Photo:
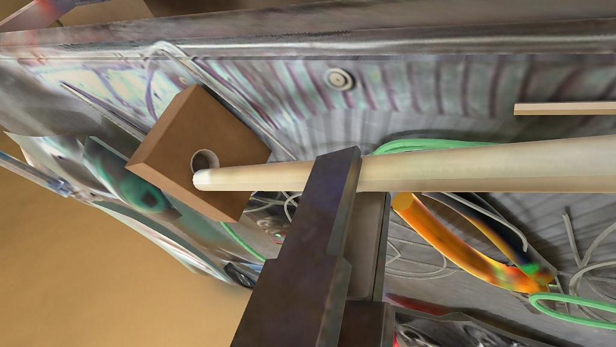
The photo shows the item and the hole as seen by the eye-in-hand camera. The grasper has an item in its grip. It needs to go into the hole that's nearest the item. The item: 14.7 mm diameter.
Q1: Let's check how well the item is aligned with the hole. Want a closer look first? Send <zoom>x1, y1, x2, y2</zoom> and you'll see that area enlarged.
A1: <zoom>170, 120, 290, 240</zoom>
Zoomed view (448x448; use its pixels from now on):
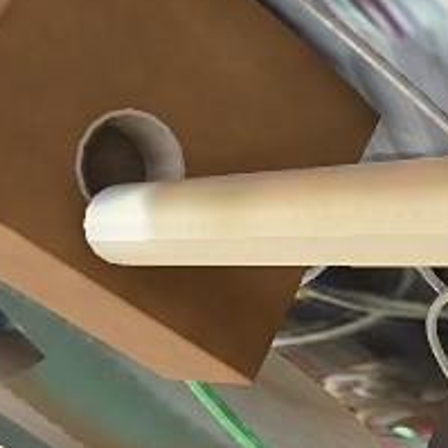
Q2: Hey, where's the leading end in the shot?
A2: (120, 224)
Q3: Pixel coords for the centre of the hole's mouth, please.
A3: (132, 167)
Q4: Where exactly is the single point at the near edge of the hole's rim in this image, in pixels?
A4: (81, 173)
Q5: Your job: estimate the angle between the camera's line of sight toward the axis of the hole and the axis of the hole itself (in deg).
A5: 29°
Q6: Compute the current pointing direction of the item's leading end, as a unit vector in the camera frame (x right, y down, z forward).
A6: [-0.74, 0.03, 0.67]
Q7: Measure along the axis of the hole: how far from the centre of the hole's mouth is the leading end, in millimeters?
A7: 2 mm
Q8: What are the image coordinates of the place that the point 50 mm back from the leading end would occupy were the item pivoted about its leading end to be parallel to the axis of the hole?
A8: (278, 207)
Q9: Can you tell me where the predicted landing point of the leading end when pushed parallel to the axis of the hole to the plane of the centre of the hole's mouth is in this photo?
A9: (114, 225)
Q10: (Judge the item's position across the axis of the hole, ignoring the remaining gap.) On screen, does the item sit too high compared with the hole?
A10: No
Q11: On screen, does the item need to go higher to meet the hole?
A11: Yes
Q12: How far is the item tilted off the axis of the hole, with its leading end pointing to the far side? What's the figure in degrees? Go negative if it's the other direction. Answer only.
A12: -1
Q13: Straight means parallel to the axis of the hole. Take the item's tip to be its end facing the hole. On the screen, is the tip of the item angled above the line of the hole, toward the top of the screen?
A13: Yes
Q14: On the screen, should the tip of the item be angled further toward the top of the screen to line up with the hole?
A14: No
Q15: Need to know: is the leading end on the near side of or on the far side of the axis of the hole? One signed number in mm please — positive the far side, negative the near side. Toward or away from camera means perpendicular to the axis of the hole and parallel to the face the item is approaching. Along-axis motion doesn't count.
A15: -5
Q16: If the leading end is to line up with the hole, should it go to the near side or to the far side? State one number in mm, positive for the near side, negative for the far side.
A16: -5
